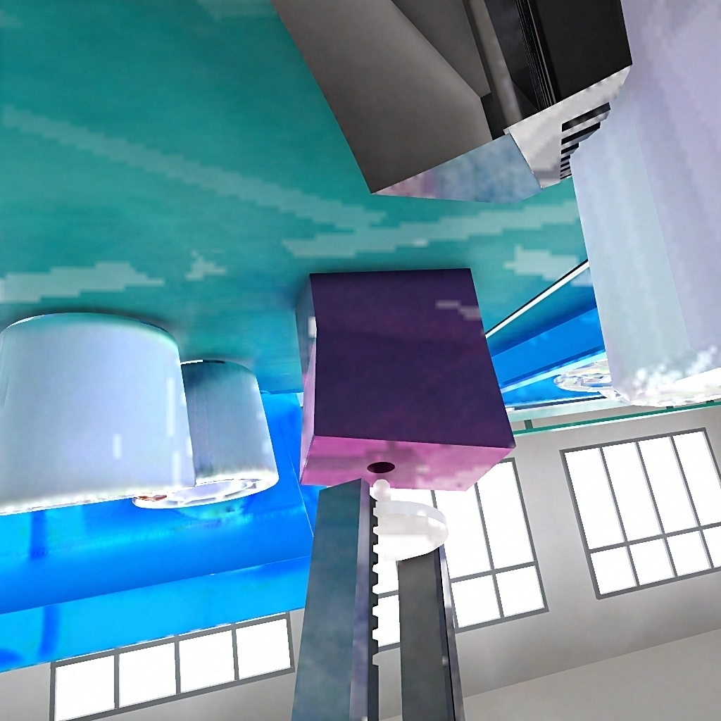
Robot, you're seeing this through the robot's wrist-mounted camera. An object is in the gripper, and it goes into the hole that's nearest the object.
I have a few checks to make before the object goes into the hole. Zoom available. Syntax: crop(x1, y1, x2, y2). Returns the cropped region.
crop(310, 440, 460, 590)
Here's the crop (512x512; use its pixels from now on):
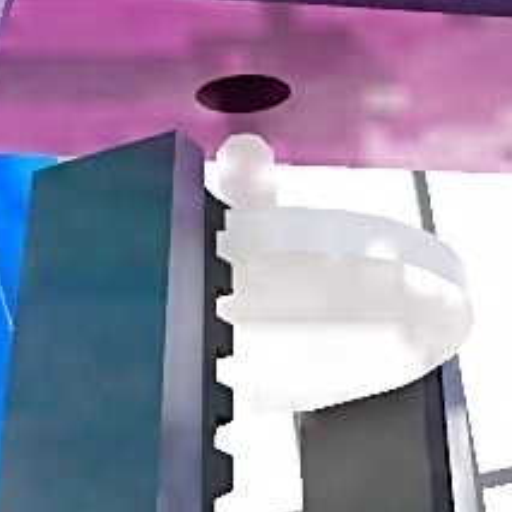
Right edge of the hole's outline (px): (291, 91)
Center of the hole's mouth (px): (243, 94)
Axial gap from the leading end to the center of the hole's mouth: 0.9 mm
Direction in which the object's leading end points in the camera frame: [-0.04, -0.73, 0.68]
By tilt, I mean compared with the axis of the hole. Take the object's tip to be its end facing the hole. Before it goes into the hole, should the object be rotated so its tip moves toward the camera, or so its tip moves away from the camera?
It should be rotated so its tip moves toward the camera.
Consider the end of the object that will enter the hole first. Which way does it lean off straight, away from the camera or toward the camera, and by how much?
Away from the camera, 6°
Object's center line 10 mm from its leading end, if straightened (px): (252, 265)
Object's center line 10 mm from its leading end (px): (253, 261)
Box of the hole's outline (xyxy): [195, 74, 290, 113]
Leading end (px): (243, 142)
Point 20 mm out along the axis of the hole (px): (263, 361)
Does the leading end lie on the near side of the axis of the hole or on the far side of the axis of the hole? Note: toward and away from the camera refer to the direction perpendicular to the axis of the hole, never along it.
Far side
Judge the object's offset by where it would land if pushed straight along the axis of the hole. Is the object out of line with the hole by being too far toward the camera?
No
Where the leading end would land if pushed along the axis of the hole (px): (243, 132)
